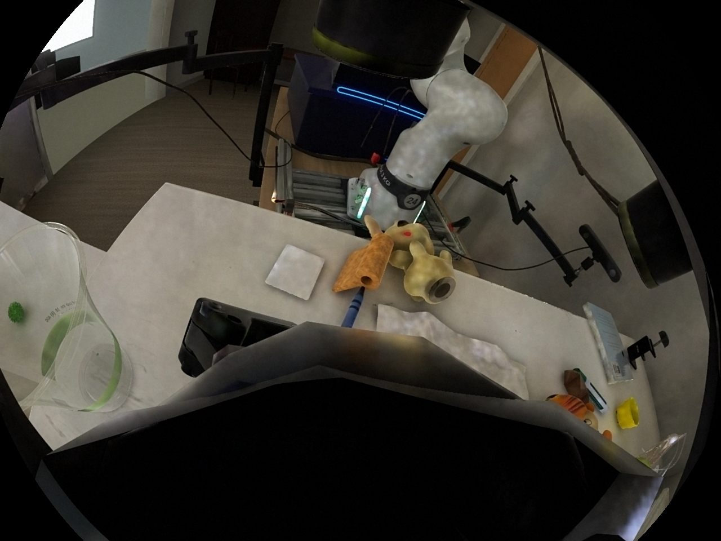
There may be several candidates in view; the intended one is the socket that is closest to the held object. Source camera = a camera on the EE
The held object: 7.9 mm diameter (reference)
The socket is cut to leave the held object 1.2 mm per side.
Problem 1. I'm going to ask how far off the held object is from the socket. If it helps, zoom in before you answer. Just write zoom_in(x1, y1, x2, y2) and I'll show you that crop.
zoom_in(310, 250, 410, 350)
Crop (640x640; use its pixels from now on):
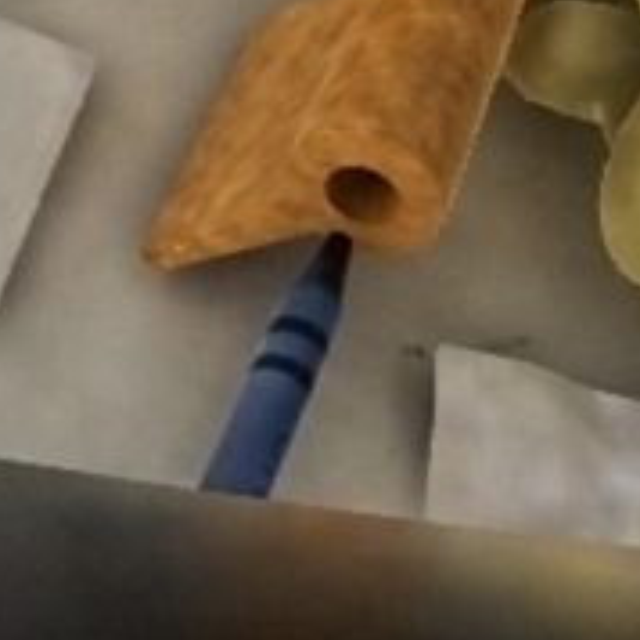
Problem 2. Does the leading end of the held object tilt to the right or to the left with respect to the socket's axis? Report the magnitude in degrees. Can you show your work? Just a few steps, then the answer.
Leading end at [341, 238]
30 mm back along its center line: [264, 419]
If it were straight, that would be at [265, 420]
The difference has a component of 0.8 px to the left
At about 8.54 px/mm, that's 0.8 / 8.54 = 0.1 mm
Its back end leans asin(0.1 / 30) = 0° that way
Final answer: 0°
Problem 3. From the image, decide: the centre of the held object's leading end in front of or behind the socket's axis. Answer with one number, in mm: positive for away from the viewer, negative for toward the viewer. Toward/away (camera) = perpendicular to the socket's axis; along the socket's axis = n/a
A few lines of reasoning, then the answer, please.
Leading end at [341, 238], socket at [363, 196]
Gap along the axis ≈ 2.2 mm
Pushed straight in, it lands at [346, 226]
Its miss has a component of 34.5 px away from the viewer
Scale that way ≈ 5.16 px/mm
Offset = 34.5 / 5.16 = 6.7 mm
Final answer: +6.7
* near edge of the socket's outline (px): [373, 170]
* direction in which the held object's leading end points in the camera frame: [0.31, -0.66, 0.68]
